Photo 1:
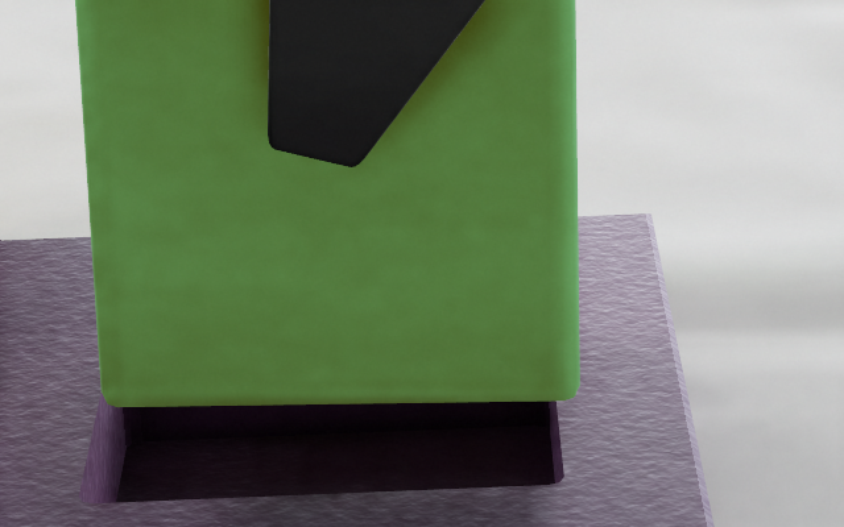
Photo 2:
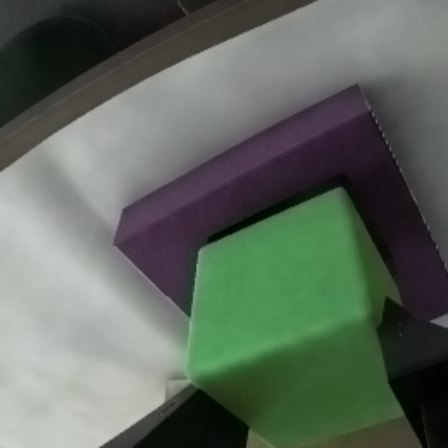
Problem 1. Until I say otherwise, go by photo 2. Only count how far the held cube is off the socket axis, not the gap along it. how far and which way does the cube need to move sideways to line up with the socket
2.9 mm right
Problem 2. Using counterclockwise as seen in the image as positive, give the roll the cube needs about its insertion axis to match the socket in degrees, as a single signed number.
2
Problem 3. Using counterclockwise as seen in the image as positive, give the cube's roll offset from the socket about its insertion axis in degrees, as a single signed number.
-2
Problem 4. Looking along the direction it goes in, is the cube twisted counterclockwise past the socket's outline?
No.
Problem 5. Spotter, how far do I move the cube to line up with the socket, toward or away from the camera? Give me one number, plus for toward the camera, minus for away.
-2.9 mm
